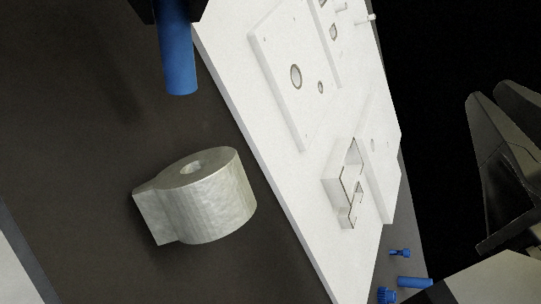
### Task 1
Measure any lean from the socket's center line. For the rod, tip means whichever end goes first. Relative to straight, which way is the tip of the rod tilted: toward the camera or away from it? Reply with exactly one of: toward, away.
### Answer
away
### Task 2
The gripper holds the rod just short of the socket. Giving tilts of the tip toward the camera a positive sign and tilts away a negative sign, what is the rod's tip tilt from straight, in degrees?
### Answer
-17°
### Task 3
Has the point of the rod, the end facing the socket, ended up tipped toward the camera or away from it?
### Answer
Away from it
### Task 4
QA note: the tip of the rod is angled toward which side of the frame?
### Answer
Left
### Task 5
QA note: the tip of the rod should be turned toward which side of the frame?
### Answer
Right
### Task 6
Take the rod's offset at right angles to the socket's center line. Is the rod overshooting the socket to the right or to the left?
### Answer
right
